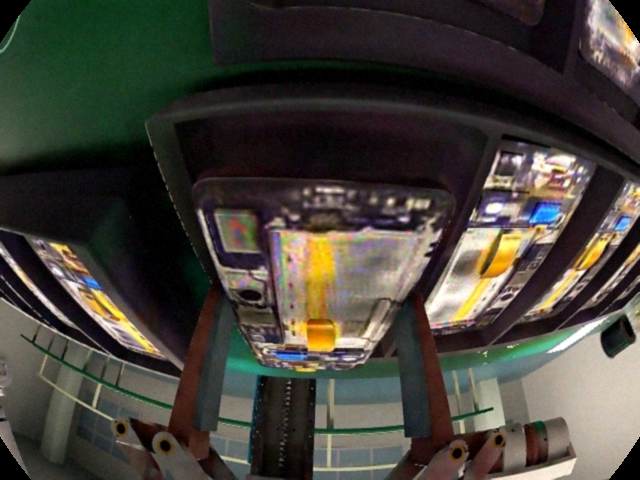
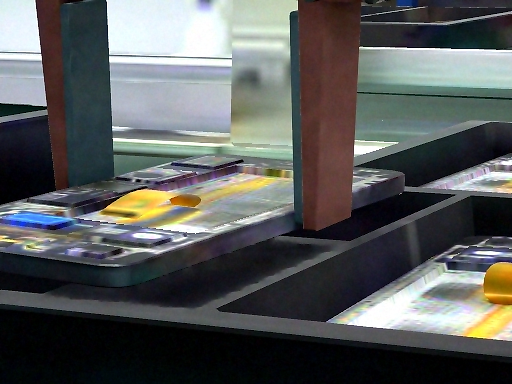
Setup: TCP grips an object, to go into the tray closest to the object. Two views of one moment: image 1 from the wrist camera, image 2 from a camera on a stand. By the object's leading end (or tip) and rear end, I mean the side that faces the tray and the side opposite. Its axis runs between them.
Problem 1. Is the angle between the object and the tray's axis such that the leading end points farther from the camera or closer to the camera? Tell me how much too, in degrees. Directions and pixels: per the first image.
0°

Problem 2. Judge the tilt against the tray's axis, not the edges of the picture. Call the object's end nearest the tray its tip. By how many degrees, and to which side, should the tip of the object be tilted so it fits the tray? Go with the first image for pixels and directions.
2° to the right

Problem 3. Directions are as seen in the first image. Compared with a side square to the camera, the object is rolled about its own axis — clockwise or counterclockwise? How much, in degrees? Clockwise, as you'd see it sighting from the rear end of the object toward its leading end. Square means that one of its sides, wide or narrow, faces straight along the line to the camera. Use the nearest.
2° clockwise

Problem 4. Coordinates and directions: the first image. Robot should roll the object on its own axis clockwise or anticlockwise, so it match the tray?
anticlockwise

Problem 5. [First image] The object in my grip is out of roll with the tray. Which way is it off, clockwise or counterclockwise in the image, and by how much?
Clockwise, by 3°.

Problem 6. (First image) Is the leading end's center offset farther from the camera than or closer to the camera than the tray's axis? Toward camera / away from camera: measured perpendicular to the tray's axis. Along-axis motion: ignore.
farther

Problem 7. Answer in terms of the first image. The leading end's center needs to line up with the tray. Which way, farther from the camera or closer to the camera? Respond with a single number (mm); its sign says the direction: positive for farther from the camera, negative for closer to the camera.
-7

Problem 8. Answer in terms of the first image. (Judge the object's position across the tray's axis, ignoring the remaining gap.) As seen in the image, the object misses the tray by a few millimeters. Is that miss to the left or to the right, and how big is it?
To the left, 6 mm
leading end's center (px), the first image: x=315, y=315
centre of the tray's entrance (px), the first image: x=328, y=300
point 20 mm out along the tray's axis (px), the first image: x=327, y=339
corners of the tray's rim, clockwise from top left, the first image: x=172, y=122, x=492, y=129, x=384, y=357, x=266, y=354
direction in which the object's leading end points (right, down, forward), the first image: [0.00, -0.71, 0.70]
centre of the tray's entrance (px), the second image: x=204, y=232
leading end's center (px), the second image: x=173, y=219
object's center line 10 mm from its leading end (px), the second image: x=172, y=185
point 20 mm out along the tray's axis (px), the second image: x=202, y=164
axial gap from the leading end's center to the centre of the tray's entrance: 5 mm
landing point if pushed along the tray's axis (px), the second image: x=173, y=235
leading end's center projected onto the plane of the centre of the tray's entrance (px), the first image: x=315, y=307

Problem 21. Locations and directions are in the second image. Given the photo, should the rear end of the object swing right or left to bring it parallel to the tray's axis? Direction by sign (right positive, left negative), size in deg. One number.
-1
